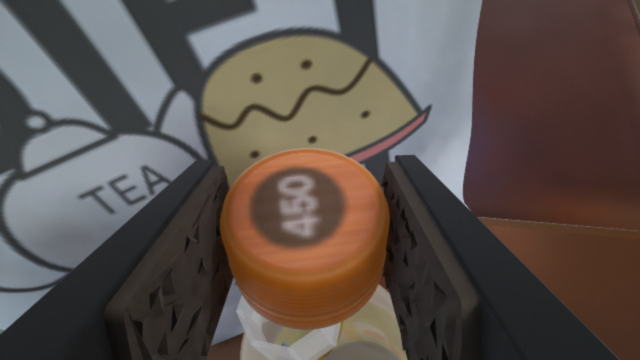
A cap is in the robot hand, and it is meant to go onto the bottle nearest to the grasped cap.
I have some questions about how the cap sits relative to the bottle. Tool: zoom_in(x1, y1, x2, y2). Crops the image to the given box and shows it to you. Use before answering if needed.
zoom_in(190, 40, 510, 360)
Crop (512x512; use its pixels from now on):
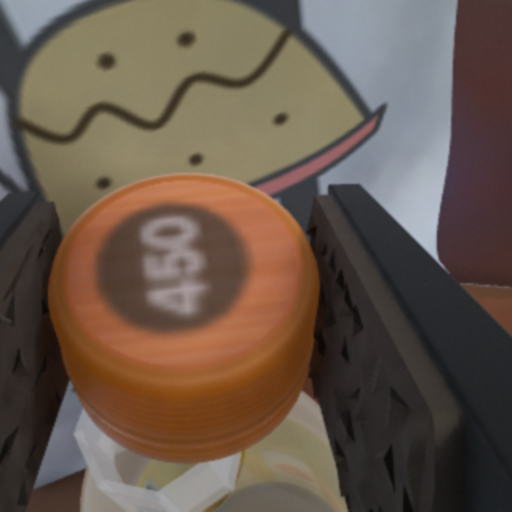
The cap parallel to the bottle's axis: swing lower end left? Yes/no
No
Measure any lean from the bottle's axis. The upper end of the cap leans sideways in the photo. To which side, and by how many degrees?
Right, 11°
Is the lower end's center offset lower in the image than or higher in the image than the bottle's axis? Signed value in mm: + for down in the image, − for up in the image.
-0.9
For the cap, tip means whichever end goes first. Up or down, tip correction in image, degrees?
Up 3°
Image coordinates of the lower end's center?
[189, 346]
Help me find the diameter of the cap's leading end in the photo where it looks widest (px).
238
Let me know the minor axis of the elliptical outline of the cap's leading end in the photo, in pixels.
211
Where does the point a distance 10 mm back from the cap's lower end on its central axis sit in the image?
[186, 305]
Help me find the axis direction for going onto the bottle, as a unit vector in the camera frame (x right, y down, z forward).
[0.22, 0.60, 0.77]
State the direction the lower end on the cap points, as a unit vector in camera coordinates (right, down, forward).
[0.02, 0.64, 0.76]
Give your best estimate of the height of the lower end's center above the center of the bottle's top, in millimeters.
21.4
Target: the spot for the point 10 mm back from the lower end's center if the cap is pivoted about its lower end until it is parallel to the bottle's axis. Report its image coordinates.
[170, 309]
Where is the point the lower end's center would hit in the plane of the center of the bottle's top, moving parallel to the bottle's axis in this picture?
[221, 405]
